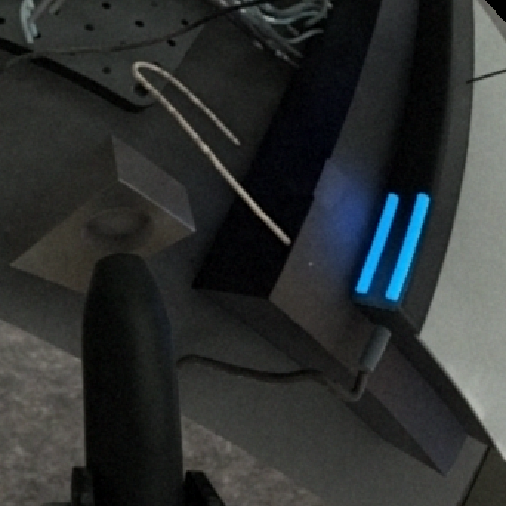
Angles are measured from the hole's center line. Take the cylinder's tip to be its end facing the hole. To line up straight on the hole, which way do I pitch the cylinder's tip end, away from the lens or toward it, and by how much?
Away from the lens, 4.2°

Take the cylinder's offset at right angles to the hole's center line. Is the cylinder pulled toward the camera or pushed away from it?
pushed

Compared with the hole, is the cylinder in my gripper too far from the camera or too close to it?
It's too far from the camera.
